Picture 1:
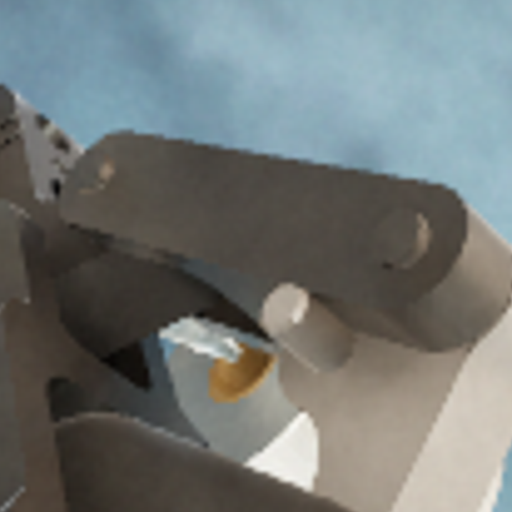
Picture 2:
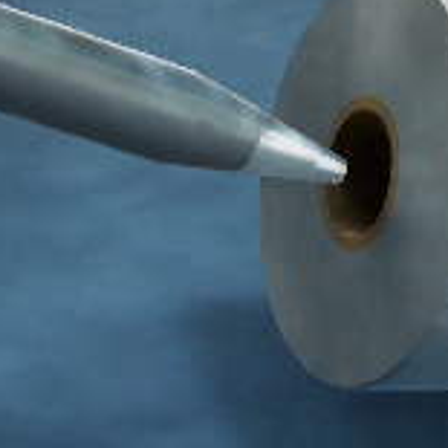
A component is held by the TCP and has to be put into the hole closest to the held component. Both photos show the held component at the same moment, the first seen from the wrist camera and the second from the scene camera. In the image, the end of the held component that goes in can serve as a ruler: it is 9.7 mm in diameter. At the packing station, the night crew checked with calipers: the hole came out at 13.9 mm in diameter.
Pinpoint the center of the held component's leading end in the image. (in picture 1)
[234, 354]

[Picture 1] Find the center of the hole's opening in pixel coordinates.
[244, 361]

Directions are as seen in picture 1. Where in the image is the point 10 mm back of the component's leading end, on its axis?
[199, 329]

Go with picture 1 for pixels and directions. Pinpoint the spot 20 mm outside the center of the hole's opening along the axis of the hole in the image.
[166, 296]

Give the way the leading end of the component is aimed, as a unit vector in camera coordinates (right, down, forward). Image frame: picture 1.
[0.62, 0.55, 0.56]

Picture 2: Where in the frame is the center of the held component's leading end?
[339, 171]

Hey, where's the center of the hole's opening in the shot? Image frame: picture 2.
[357, 172]

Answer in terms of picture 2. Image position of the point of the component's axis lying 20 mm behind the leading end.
[178, 117]

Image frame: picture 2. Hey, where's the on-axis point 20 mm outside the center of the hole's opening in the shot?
[185, 157]

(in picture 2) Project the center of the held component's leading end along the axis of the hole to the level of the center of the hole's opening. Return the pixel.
[358, 172]

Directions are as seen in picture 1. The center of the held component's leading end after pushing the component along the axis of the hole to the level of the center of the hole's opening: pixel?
[243, 362]

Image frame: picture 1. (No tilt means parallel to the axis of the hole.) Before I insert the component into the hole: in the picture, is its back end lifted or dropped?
Dropped

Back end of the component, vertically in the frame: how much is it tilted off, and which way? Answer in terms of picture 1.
3.7°, down

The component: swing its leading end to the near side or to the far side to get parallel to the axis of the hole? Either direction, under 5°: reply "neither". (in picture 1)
Near side

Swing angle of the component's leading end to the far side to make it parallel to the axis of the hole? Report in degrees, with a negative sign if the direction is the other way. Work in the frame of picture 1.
-11.5
